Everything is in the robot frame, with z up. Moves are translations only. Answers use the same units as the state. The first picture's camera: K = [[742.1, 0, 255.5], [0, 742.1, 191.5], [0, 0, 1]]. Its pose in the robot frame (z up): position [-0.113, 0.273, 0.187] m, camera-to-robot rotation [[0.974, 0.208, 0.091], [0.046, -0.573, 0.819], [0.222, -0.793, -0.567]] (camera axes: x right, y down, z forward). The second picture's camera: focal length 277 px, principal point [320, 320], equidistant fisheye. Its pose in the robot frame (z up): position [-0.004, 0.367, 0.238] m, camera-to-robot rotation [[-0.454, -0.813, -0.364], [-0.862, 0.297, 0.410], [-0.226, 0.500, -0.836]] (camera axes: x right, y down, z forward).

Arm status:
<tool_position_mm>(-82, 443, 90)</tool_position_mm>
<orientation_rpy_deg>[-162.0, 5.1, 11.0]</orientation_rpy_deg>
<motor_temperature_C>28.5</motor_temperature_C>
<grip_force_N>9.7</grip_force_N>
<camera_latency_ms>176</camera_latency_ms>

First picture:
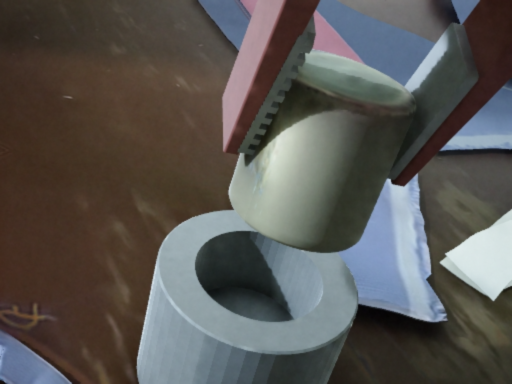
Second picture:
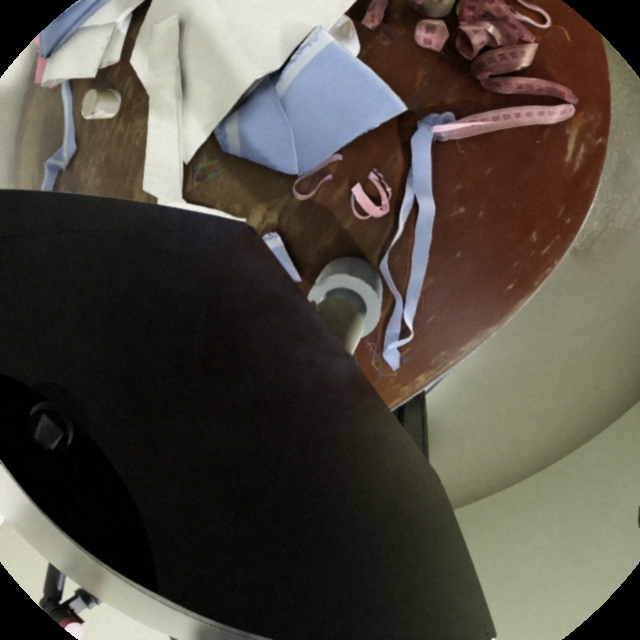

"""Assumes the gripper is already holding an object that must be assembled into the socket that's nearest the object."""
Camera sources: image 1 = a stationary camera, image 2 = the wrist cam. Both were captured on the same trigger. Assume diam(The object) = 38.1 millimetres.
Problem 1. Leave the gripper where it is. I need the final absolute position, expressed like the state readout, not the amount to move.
(-82, 443, 90)
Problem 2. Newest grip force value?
9.7 N
